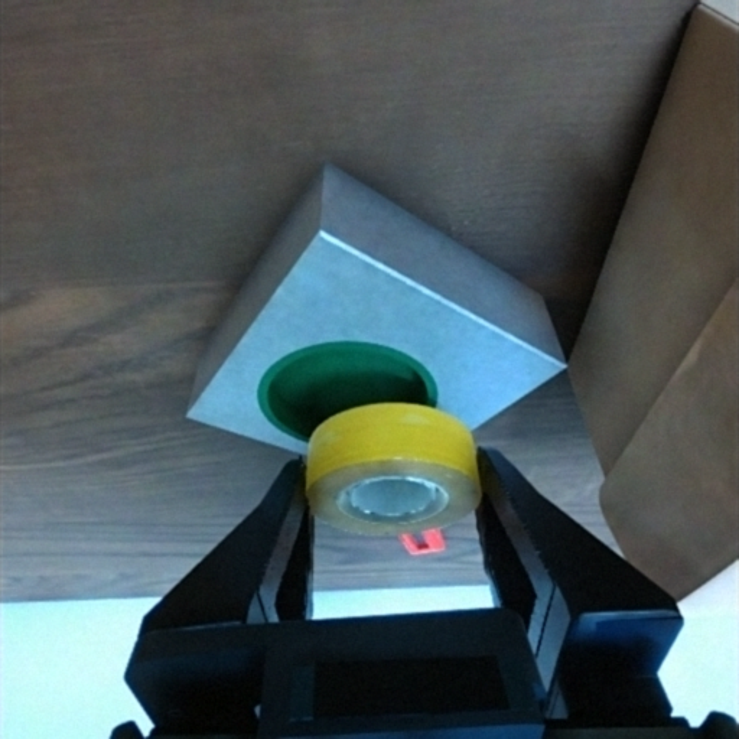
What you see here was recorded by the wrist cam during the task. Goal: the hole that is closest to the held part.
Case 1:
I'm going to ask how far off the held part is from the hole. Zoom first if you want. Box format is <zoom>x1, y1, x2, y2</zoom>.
<zoom>200, 170, 660, 630</zoom>
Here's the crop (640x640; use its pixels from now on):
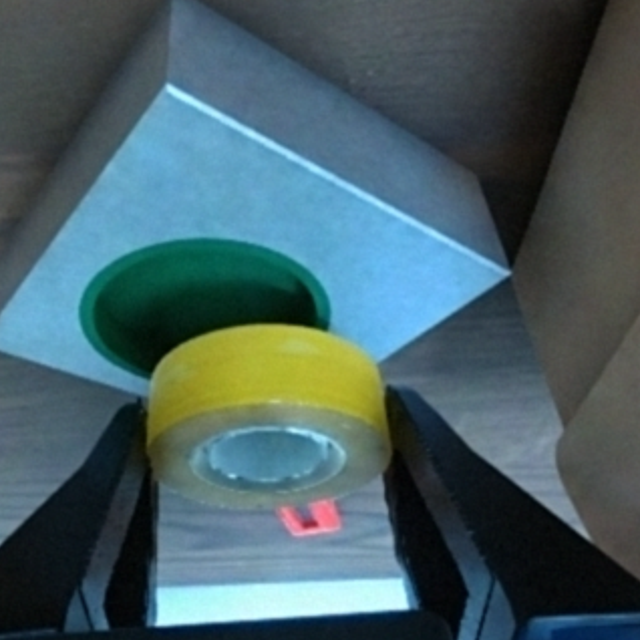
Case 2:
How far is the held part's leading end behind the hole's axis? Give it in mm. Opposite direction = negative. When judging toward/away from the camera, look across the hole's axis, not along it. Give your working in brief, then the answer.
Leading end at (265, 388), hole at (205, 322)
Gap along the axis ≈ 16.6 mm
Pushed straight in, it lands at (261, 332)
Its miss has a component of 11.3 px away from the viewer
Scale that way ≈ 2.33 px/mm
Offset = 11.3 / 2.33 = 4.8 mm
So: 4.8
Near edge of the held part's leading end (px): (267, 322)
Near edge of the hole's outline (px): (199, 247)
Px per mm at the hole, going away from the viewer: 2.4
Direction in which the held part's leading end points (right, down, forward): [-0.01, -0.78, 0.63]
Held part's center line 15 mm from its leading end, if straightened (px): (268, 445)
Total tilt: 2°
